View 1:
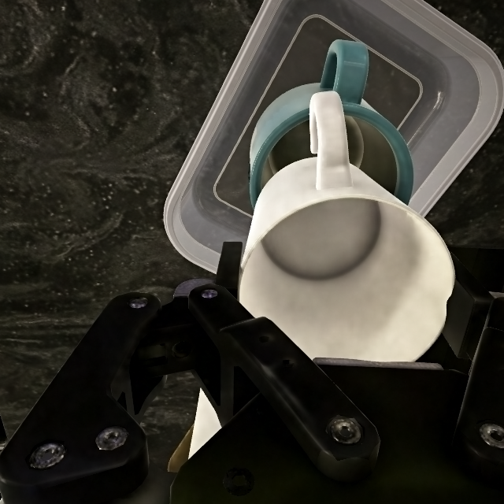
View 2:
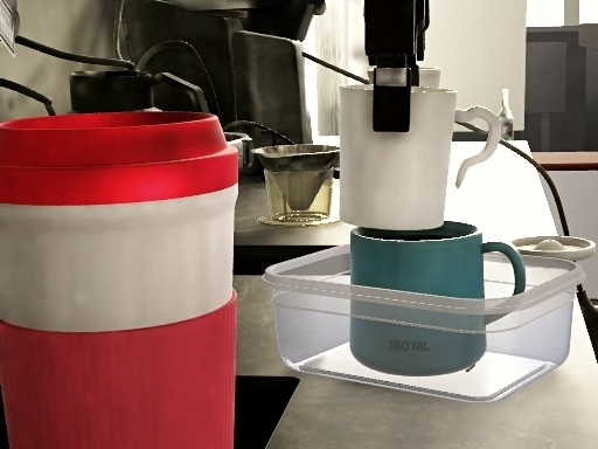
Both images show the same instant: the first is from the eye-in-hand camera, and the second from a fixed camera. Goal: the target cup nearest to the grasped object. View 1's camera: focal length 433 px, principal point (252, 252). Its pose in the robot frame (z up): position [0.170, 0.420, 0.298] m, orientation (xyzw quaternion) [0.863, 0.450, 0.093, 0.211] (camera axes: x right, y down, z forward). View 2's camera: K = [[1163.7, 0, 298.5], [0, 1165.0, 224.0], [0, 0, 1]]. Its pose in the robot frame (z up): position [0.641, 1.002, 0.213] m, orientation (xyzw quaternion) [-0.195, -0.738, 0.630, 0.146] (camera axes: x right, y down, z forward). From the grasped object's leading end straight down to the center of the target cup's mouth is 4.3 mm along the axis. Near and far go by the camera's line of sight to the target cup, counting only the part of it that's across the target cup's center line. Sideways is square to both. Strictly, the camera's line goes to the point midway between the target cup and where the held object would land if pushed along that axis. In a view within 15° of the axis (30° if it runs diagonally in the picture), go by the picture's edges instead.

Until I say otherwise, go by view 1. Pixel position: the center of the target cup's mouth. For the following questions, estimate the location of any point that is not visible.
(331, 188)
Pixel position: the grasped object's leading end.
(317, 221)
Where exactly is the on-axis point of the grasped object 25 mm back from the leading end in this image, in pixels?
(323, 238)
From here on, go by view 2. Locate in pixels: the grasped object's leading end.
(391, 221)
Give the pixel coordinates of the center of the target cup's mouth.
(416, 229)
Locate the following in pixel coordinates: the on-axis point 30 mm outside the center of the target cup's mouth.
(415, 181)
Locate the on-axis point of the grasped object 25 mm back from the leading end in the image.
(393, 181)
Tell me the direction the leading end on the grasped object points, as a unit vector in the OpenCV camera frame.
[-0.04, 0.98, 0.17]
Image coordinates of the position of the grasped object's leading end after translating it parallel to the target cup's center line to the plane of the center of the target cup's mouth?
(391, 228)
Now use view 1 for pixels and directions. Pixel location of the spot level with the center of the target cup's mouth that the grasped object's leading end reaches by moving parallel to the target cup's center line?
(316, 217)
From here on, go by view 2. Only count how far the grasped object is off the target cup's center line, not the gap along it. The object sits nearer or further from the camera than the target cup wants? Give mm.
Further, 6.8 mm.
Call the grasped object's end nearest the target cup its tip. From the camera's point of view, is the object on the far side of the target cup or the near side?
The far side
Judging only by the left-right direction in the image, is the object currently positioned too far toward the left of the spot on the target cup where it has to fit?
Yes
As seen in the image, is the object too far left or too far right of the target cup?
Too far left
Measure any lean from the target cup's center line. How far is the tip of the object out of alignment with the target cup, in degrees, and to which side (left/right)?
4 degrees, left
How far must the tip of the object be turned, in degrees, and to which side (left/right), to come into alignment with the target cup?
4 degrees, right
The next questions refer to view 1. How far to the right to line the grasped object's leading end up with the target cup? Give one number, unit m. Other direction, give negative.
0.0116
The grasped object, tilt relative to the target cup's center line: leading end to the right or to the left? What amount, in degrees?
Left, 1 degree
